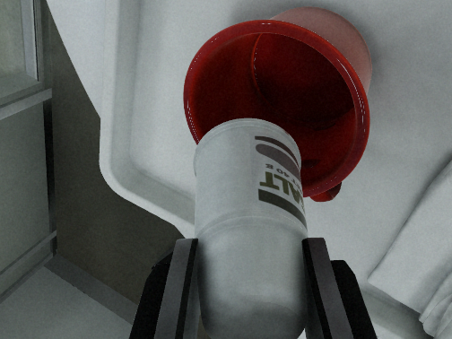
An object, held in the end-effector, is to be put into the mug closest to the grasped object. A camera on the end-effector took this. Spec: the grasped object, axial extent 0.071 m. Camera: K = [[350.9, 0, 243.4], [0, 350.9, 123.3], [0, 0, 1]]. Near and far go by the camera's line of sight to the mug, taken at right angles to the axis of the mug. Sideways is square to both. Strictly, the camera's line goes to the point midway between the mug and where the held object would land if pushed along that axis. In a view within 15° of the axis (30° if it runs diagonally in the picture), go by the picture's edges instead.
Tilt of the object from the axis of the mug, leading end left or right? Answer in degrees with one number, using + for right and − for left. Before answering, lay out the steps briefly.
Leading end at (247, 163)
50 mm back along its center line: (250, 263)
If it were straight, that would be at (186, 246)
The difference has a component of 60.7 px right
At about 3.25 px/mm, that's 60.7 / 3.25 = 18.7 mm
Its rear end leans asin(18.7 / 50) = 22° that way, so its leading end points left
=> -22
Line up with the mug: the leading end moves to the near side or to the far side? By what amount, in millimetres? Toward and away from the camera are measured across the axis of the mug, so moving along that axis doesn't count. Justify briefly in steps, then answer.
Leading end at (247, 163), mug at (265, 119)
Gap along the axis ≈ 23.4 mm
Pushed straight in, it lands at (265, 138)
Its miss has a component of 14.8 px to the far side
Scale that way ≈ 1.75 px/mm
Offset = 14.8 / 1.75 = 8.5 mm
=> 8.5 mm to the near side
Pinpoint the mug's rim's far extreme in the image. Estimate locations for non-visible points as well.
(226, 171)
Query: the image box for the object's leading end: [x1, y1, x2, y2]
[193, 117, 300, 202]
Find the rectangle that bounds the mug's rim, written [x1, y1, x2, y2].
[188, 31, 357, 192]
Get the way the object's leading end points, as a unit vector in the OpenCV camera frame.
[-0.01, -0.52, 0.86]
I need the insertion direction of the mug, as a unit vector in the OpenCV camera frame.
[0.39, -0.43, 0.82]
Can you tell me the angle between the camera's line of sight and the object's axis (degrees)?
38
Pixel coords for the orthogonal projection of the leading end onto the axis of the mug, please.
(246, 143)
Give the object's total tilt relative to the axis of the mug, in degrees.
24
